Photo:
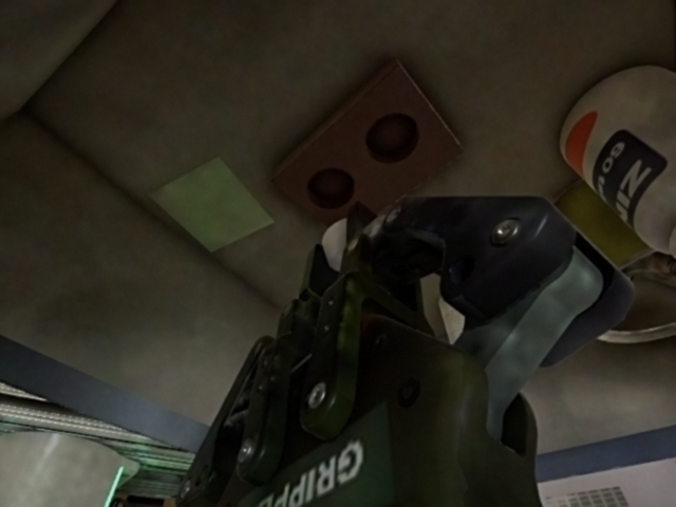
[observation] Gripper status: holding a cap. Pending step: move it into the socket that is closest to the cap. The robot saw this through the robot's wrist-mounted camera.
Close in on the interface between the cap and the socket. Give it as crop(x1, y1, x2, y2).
crop(270, 130, 400, 260)
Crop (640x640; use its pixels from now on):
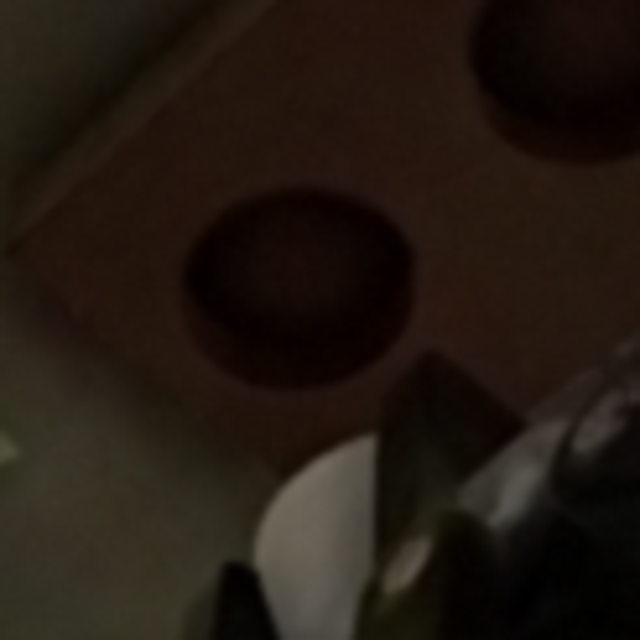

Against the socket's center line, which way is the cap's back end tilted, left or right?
right

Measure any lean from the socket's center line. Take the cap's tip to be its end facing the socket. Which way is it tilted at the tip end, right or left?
left

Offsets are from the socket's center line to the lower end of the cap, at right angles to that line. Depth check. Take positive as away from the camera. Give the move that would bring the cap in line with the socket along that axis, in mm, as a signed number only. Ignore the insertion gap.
-3

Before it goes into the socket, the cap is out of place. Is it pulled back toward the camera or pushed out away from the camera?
Pushed out

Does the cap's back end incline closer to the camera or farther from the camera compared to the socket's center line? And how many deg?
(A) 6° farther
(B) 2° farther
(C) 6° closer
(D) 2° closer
A

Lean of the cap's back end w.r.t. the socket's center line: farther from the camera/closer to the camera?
farther

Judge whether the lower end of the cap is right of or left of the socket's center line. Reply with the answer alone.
right

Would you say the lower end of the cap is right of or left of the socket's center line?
right

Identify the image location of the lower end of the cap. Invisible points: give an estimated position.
(378, 524)

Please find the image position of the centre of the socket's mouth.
(297, 293)

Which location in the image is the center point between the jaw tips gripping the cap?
(384, 541)

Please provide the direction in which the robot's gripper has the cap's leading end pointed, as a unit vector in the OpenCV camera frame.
[-0.27, -0.72, 0.64]

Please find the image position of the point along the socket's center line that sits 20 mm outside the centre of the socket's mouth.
(298, 403)

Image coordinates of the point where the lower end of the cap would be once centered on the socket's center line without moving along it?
(298, 501)

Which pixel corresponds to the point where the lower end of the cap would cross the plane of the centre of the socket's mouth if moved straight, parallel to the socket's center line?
(366, 315)
